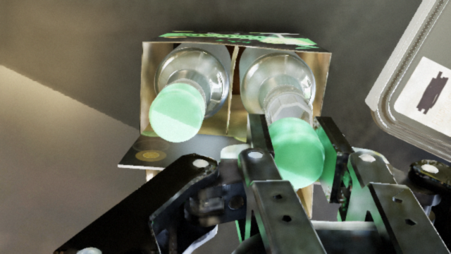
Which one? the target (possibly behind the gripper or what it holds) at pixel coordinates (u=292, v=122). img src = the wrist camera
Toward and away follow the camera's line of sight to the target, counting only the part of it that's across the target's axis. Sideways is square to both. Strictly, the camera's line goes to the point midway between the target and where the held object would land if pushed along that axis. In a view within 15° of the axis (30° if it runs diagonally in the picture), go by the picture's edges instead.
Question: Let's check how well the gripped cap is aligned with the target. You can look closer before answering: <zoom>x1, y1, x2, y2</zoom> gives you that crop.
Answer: <zoom>210, 90, 330, 210</zoom>
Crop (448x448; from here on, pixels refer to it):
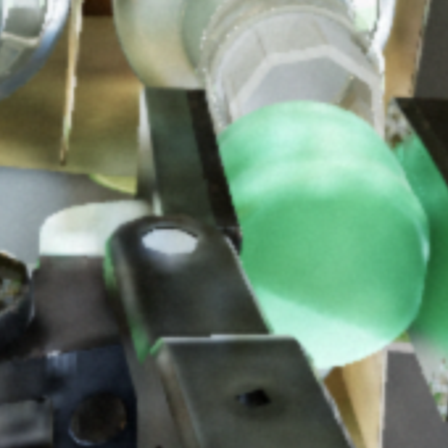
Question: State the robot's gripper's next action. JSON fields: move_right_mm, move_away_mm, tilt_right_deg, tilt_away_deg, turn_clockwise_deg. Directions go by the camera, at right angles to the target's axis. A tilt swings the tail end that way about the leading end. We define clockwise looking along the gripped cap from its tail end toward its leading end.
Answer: {"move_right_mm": 5.2, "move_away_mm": -3.5, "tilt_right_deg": 0, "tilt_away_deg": -6, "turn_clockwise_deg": 0}
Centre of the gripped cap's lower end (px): x=292, y=196
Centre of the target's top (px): x=308, y=121
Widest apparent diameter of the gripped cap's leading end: 214 px
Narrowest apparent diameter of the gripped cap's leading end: 185 px
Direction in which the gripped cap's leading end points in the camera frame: [-0.02, -0.42, 0.91]
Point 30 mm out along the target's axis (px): x=348, y=210
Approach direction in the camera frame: [0.03, -0.32, 0.95]
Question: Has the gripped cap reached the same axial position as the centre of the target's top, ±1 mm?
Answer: No
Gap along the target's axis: 13 mm
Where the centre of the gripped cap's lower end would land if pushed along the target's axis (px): x=279, y=160
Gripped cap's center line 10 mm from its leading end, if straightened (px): x=304, y=229
